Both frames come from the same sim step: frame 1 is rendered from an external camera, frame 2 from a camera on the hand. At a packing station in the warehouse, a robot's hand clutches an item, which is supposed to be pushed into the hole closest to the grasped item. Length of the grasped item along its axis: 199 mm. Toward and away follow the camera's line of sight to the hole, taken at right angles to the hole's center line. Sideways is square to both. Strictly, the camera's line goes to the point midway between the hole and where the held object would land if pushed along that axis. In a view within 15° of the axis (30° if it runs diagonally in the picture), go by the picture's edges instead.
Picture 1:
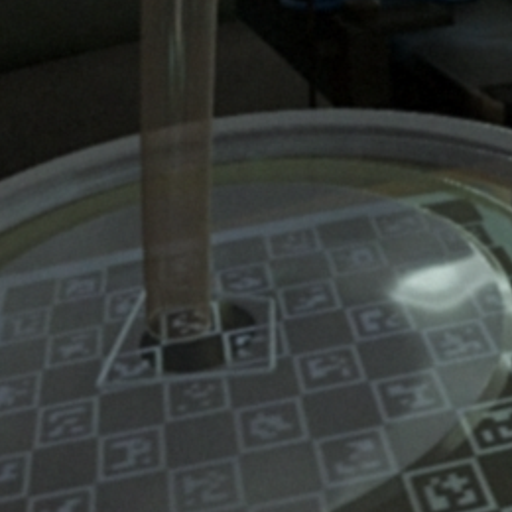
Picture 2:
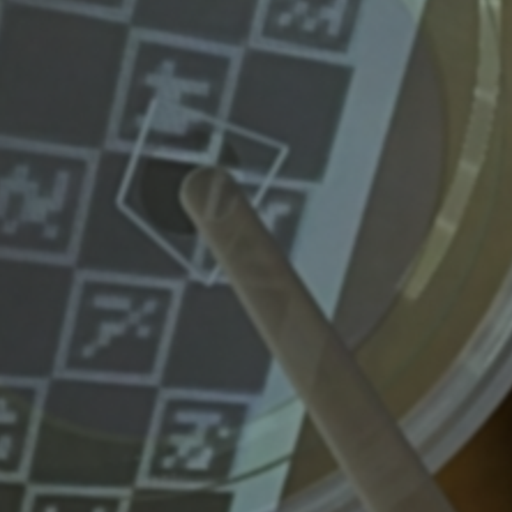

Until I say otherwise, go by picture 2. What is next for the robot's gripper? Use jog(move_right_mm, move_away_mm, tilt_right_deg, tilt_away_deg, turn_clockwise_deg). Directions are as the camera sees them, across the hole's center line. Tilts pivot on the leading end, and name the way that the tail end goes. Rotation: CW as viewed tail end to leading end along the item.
jog(-0.1, 0.1, 5, 8, 0)
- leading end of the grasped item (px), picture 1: x=178, y=324
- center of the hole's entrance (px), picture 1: x=179, y=330
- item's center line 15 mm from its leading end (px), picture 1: x=176, y=172
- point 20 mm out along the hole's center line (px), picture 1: x=135, y=127
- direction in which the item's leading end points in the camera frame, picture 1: [-0.12, 0.83, 0.55]
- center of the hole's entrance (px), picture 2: x=206, y=191
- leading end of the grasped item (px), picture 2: x=209, y=193
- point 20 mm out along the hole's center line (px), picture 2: x=289, y=276
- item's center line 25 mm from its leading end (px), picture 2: x=273, y=293
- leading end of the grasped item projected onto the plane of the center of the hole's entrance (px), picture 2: x=207, y=190
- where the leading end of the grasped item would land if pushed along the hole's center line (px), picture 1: x=179, y=331
